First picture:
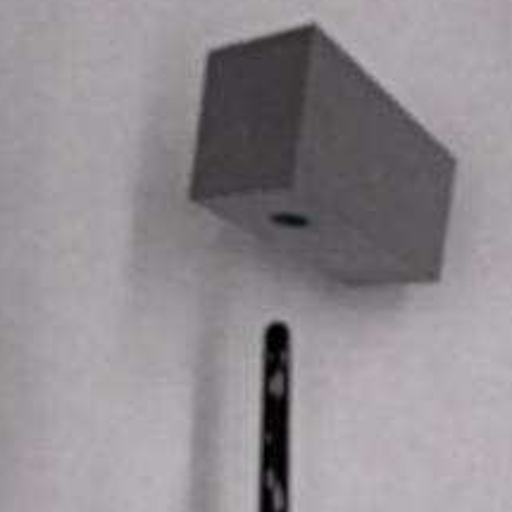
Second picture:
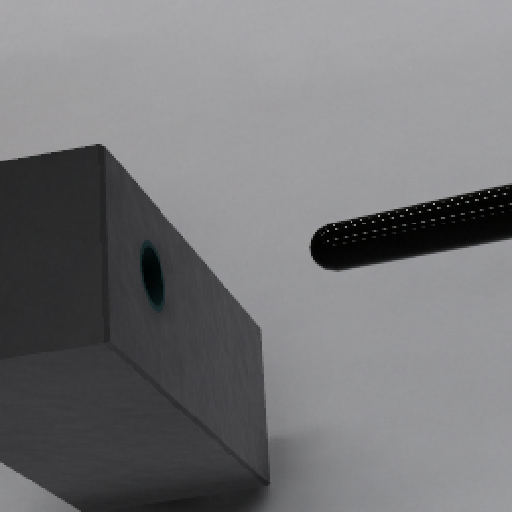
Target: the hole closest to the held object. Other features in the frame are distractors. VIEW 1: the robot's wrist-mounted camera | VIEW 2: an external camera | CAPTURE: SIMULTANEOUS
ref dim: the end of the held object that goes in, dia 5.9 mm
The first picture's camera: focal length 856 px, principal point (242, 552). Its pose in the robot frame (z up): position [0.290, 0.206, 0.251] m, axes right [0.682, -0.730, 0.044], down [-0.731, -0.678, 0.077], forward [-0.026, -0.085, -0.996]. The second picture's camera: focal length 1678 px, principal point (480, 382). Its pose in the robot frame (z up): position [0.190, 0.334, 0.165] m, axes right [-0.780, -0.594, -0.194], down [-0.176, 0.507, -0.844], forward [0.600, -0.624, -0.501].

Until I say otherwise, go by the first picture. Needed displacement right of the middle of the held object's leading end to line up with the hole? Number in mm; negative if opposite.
0

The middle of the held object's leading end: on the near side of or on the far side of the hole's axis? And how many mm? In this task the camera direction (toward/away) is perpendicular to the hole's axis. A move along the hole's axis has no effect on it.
0 mm

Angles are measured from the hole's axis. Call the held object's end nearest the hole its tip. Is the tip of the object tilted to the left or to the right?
The tip is tilted to the left.
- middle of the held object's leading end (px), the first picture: (277, 320)
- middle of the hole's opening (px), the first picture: (289, 220)
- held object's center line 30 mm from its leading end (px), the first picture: (274, 477)
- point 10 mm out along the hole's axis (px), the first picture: (282, 273)
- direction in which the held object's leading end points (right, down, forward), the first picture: [0.01, -1.00, -0.09]
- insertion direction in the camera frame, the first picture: [0.13, -0.99, -0.07]
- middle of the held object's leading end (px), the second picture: (310, 252)
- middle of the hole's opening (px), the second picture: (152, 276)
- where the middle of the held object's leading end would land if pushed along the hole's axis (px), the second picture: (154, 278)
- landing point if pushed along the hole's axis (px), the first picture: (291, 221)
